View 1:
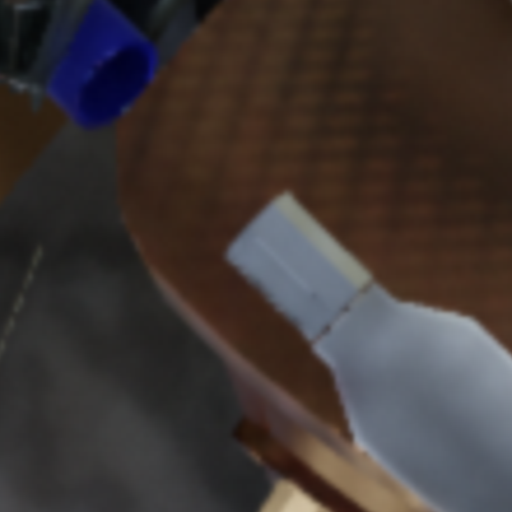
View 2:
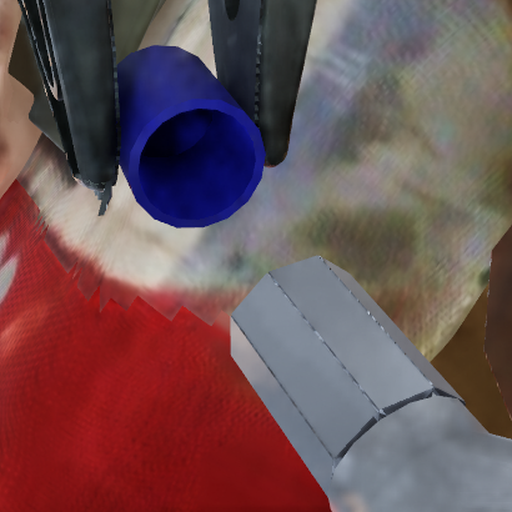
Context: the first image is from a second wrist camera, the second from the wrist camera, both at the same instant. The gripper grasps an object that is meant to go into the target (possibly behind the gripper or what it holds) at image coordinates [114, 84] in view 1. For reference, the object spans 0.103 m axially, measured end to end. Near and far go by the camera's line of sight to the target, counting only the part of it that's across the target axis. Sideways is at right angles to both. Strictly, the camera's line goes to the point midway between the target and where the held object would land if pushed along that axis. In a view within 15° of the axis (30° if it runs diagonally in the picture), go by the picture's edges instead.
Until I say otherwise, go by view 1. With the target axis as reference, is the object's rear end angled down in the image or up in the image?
down
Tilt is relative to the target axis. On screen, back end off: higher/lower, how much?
Lower, 2°
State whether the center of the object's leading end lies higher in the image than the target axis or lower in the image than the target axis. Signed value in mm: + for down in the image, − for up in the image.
0
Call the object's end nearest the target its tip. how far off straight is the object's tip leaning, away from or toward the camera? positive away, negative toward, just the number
-13°
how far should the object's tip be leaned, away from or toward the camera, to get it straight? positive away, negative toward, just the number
+13°
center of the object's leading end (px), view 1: (256, 224)
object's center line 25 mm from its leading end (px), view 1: (375, 340)
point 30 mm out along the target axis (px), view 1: (237, 205)
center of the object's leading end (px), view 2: (290, 314)
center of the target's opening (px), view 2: (197, 165)
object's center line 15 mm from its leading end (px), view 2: (377, 422)
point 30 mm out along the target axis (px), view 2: (275, 288)
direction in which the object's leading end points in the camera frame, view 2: [-0.45, -0.56, 0.69]
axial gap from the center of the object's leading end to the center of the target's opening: 34 mm
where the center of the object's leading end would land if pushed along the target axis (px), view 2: (198, 167)
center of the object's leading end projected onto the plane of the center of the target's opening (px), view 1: (114, 86)
